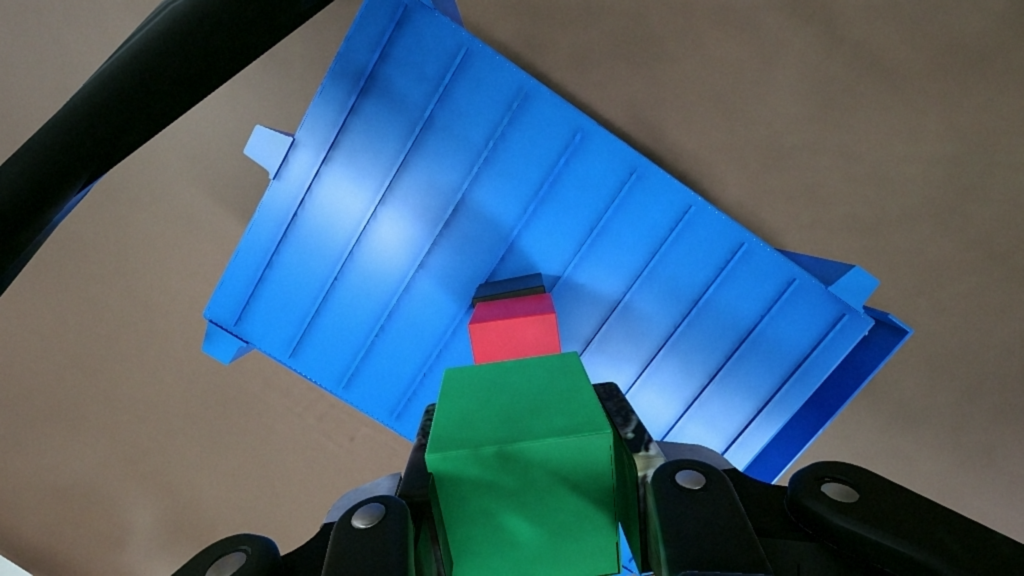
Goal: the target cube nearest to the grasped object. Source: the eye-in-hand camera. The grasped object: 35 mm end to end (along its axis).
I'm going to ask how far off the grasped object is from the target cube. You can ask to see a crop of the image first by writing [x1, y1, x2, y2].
[290, 176, 690, 576]
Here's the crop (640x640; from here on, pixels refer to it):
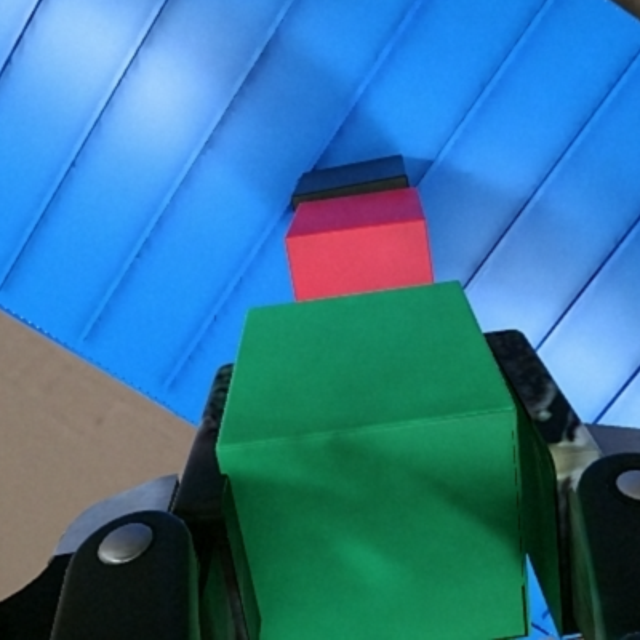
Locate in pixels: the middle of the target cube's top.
[364, 295]
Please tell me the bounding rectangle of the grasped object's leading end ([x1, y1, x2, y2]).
[246, 278, 475, 484]
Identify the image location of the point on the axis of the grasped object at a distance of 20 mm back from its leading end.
[374, 465]
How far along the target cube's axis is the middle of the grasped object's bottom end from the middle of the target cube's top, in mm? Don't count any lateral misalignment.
55 mm
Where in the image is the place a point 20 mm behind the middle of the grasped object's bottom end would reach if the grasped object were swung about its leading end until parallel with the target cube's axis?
[364, 456]
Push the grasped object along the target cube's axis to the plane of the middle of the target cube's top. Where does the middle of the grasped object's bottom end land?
[368, 274]
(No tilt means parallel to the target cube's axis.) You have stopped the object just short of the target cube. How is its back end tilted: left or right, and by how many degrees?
Right, 4°
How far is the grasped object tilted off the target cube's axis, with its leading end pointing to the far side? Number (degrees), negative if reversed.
-4
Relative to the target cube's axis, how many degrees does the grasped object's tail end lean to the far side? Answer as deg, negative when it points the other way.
4
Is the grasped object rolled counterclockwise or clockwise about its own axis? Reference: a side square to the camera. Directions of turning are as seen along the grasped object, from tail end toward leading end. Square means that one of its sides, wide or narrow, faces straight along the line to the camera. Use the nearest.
Counterclockwise
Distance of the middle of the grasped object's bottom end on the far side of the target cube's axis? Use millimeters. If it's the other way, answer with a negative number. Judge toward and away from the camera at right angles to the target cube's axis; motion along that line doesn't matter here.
-5
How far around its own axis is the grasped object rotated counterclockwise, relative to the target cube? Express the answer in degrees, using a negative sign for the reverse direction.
-1
